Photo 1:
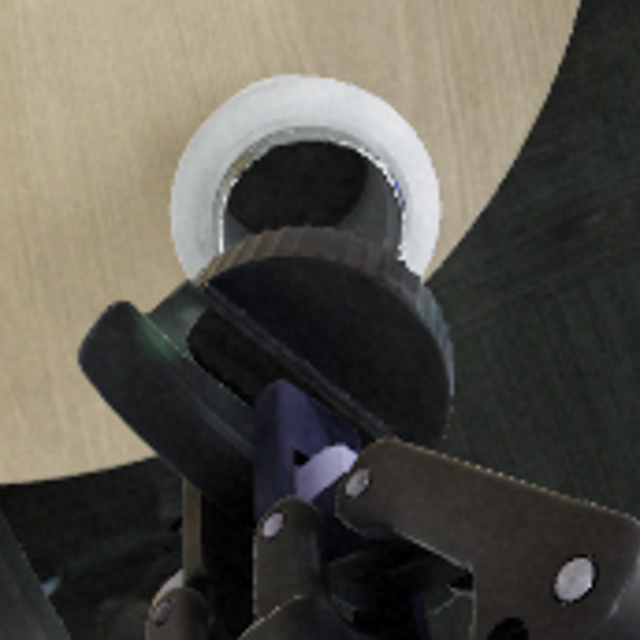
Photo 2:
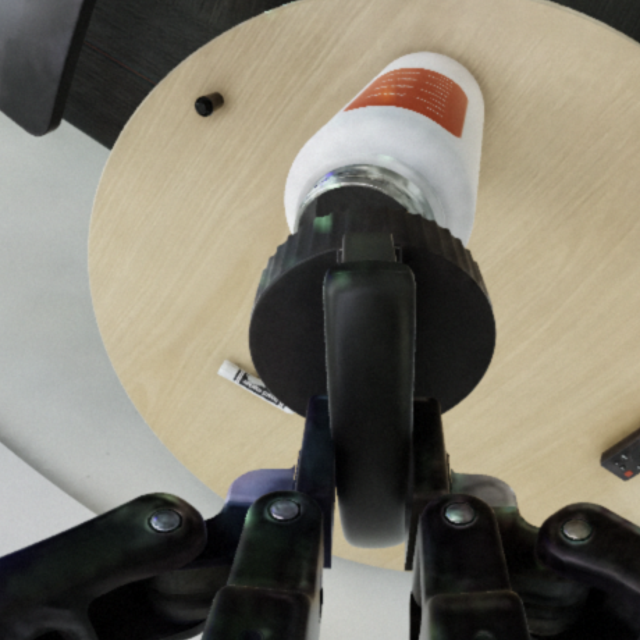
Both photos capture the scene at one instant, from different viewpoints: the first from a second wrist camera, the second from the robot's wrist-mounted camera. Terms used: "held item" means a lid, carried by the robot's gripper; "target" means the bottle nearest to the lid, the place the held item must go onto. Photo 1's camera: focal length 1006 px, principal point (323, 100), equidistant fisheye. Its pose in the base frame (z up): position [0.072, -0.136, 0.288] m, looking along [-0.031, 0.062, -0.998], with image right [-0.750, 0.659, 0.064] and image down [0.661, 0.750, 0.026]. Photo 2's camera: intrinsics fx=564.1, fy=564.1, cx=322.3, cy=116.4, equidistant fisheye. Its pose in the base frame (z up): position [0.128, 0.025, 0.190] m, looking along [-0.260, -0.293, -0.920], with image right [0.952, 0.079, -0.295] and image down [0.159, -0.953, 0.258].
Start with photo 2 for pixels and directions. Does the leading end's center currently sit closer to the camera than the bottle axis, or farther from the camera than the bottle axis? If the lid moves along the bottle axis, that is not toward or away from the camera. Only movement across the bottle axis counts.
closer
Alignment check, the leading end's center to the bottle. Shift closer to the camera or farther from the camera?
farther
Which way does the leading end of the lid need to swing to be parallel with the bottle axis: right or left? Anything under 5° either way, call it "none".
right
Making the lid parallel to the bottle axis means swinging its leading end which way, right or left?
right
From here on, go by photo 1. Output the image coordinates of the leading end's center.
(310, 357)
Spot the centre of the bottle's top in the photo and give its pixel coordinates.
(311, 229)
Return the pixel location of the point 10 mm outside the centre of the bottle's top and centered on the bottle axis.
(313, 235)
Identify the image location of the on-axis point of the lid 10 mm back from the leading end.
(306, 375)
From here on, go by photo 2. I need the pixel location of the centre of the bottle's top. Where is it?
(358, 246)
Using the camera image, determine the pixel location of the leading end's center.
(371, 307)
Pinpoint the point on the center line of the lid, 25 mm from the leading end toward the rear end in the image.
(371, 360)
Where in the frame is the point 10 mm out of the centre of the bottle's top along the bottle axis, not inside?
(352, 257)
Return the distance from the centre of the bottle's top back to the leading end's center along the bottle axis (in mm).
59.7
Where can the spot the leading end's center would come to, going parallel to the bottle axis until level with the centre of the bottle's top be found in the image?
(404, 223)
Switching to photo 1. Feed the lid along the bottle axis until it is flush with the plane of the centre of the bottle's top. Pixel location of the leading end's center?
(300, 302)
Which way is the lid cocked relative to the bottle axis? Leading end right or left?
right
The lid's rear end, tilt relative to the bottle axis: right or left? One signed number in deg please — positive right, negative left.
-9.3
